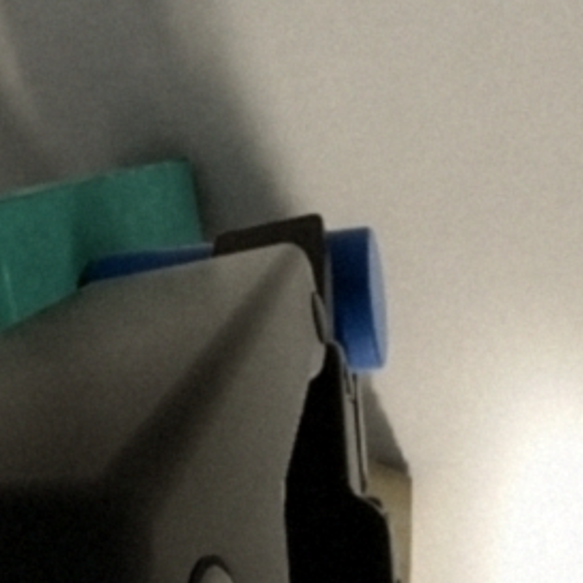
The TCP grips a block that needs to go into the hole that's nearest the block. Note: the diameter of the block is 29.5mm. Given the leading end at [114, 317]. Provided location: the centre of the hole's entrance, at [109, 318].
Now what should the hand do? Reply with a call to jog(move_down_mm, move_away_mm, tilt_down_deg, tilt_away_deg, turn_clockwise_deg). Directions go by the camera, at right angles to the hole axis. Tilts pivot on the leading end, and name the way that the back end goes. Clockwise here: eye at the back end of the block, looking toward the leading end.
jog(0.1, 2.2, 0, 0, 0)

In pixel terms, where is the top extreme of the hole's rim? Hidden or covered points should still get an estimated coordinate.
[106, 253]

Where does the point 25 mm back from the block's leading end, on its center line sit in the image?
[216, 311]

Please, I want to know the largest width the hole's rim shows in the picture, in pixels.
130

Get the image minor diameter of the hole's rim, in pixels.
65

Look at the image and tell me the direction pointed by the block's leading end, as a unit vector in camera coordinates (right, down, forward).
[-0.96, 0.13, 0.24]

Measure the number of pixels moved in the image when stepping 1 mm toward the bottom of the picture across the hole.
4.3

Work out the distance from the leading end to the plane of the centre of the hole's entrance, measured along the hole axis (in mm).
2.6

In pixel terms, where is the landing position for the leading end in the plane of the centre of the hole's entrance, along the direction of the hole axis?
[105, 318]

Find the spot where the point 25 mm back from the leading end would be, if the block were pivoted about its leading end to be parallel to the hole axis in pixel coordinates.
[216, 311]
